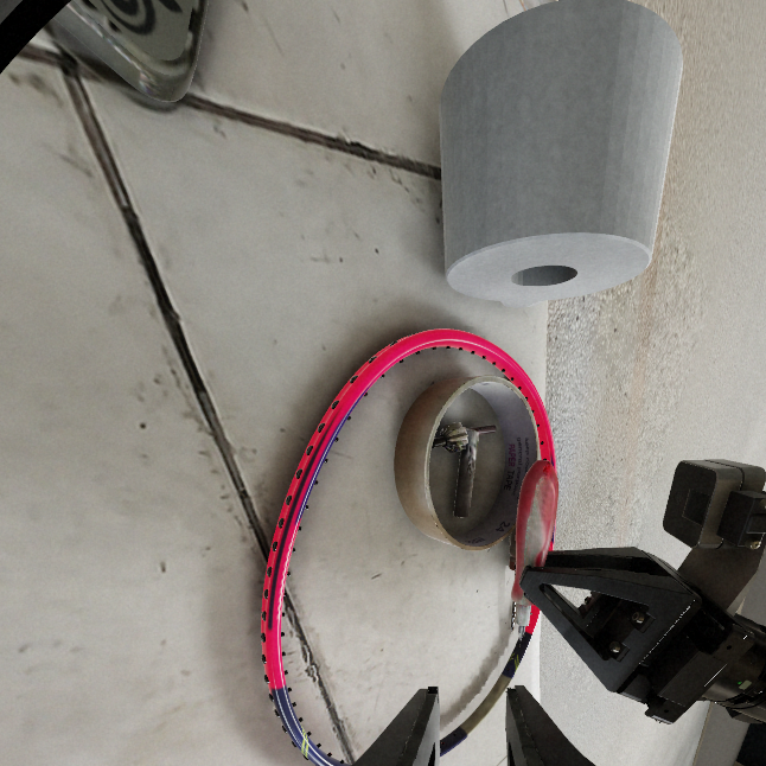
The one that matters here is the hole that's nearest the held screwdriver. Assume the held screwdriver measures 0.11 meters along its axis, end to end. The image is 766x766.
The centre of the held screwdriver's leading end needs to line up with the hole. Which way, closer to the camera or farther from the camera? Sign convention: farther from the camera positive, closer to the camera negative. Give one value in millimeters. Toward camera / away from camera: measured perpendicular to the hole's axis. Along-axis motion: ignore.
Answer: -8.3
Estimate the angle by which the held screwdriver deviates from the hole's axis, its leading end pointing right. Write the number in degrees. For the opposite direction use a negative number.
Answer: 3
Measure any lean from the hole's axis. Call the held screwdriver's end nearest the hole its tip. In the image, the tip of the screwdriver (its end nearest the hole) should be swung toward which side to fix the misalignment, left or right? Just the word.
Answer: left
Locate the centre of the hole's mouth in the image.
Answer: [543, 276]
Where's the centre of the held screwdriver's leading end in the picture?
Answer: [543, 460]
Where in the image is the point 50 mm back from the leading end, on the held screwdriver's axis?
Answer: [531, 554]
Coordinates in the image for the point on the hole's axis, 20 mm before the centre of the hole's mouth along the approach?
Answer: [539, 338]
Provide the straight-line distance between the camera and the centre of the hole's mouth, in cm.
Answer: 19.1 cm
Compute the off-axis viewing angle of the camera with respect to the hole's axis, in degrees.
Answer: 77°
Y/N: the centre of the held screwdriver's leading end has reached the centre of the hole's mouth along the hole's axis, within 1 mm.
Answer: no
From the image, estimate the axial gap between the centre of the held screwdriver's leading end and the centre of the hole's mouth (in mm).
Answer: 69.2 mm
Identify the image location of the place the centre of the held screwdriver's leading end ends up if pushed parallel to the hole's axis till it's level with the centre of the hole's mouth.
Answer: [555, 281]
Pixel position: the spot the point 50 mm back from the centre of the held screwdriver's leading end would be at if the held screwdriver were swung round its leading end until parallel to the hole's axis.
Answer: [536, 554]
